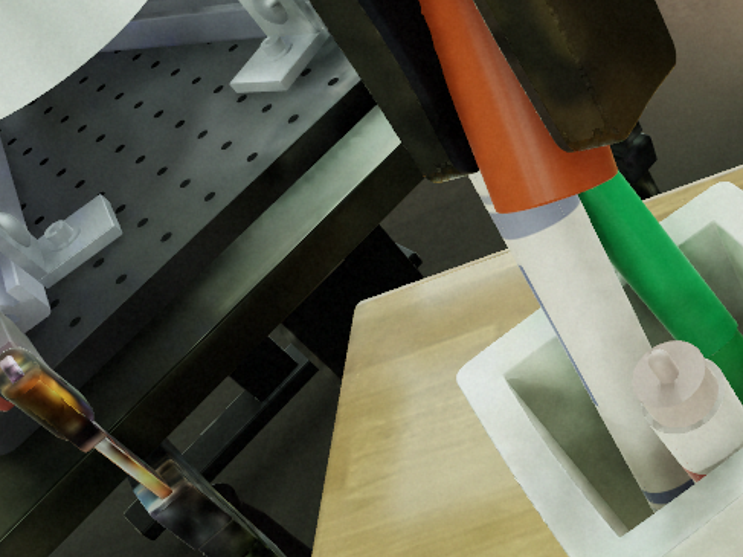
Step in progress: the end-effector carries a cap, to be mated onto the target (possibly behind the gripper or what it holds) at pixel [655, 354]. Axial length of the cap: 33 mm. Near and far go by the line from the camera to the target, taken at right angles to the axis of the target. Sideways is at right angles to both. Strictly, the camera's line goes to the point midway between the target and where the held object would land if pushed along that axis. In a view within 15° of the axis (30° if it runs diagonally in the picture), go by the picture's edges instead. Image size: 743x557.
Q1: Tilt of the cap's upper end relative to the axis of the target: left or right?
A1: Right

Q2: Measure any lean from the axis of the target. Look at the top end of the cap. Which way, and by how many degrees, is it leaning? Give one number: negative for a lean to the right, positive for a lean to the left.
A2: -12°

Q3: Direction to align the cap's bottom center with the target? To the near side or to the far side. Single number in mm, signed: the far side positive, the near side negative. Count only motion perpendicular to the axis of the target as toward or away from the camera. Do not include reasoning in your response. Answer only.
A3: 0.4

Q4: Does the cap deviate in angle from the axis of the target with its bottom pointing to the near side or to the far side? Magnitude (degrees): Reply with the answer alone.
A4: 26° to the near side

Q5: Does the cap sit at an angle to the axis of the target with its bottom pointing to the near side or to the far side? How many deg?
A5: 26° to the near side
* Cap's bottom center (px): (557, 192)
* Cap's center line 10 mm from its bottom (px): (527, 110)
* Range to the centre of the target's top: 15.3 cm
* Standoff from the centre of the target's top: 31.6 mm
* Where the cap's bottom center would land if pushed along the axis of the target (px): (657, 354)
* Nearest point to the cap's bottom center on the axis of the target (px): (554, 192)
